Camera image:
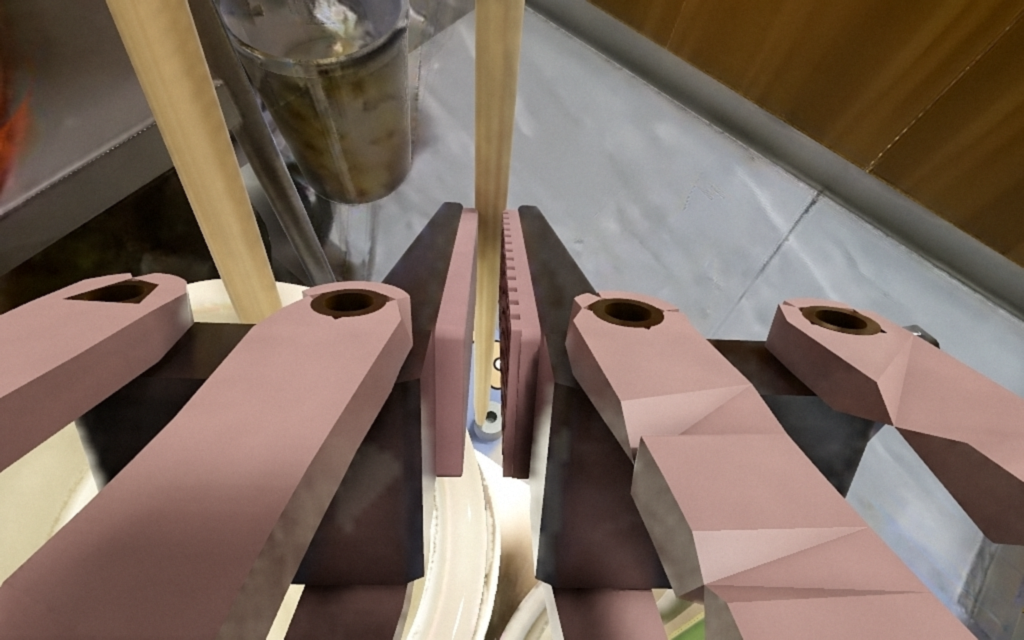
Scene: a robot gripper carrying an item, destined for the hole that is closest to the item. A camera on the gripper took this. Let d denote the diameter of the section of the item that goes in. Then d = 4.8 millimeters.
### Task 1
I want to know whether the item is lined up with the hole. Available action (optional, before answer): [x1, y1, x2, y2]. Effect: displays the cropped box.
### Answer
[420, 390, 520, 490]
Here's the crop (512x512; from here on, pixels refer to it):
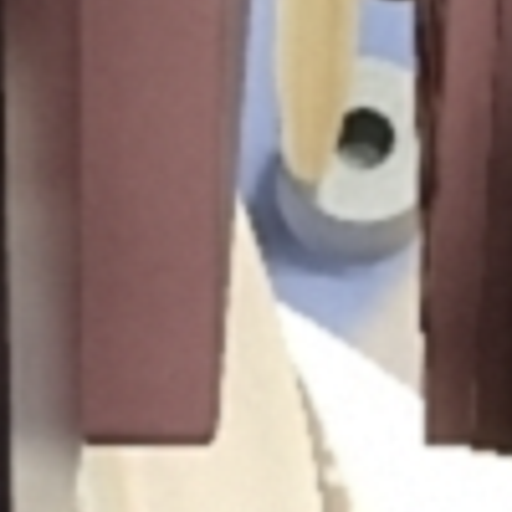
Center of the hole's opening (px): [363, 138]
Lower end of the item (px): [310, 164]
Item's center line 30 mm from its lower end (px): [315, 43]
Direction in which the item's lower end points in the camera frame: [-0.07, 0.47, 0.88]
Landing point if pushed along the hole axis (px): [309, 183]
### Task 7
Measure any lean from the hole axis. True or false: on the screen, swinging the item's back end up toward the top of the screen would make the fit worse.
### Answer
True
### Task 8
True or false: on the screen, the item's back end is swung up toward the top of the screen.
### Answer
True
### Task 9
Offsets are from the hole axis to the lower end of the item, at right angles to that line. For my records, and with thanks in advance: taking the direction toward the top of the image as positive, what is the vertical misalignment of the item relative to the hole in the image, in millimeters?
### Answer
-4 mm
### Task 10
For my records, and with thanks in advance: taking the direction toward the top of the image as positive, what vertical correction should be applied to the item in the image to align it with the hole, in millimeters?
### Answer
+4 mm
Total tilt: 2.3°
